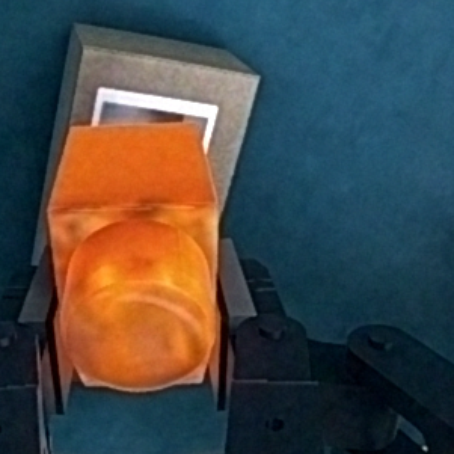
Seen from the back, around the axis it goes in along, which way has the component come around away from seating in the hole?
Counterclockwise

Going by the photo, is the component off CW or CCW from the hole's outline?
It's off 14.5° CCW.

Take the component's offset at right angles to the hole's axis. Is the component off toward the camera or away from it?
toward

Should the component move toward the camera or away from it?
away

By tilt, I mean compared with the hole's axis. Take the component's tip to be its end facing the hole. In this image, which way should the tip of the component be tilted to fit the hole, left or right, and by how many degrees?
Left, 9.4 degrees

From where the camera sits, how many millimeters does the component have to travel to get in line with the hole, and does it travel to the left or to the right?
1.2 mm, to the right

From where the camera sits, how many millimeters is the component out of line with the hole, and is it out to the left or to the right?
1.2 mm, to the left

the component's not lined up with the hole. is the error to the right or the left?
to the left
